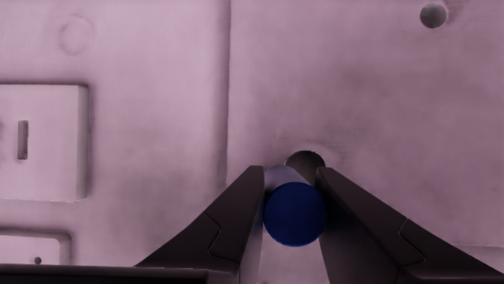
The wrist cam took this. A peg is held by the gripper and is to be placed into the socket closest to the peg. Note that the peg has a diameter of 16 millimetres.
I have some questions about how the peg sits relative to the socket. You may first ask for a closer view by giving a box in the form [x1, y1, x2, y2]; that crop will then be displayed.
[180, 124, 340, 284]
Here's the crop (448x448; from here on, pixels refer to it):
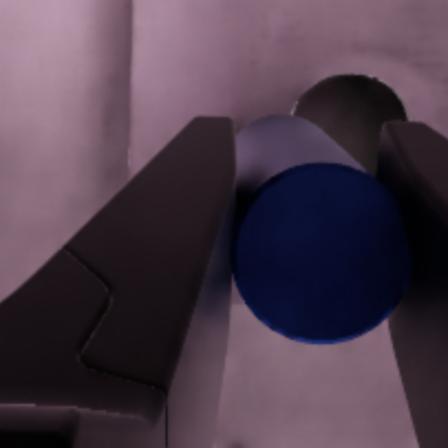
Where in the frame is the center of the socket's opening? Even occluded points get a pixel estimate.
[351, 137]
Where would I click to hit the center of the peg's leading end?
[281, 173]
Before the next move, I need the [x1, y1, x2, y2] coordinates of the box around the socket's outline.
[287, 73, 416, 200]
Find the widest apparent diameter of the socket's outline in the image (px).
129 px
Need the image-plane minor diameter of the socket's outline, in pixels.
126 px
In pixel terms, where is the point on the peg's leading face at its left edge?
[221, 173]
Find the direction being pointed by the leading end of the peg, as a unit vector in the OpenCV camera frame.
[0.00, -0.03, 1.00]
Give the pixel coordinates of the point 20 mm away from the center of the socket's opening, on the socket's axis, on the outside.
[354, 151]
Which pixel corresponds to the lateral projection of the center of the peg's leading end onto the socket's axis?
[351, 139]
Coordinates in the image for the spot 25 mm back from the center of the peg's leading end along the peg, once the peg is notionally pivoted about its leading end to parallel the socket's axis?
[270, 200]
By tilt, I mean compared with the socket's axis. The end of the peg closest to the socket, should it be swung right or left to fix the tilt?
It should be swung right.
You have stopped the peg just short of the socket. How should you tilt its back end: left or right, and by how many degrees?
Left, 7°
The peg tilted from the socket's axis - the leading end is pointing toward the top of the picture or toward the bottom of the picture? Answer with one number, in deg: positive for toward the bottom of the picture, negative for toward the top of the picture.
-1
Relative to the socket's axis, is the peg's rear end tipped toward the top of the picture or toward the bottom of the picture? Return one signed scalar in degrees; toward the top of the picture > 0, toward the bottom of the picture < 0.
-1
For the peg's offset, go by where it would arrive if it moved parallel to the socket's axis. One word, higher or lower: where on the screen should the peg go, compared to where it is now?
higher
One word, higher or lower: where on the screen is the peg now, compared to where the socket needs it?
lower
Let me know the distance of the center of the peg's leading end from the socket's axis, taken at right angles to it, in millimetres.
10.4 mm
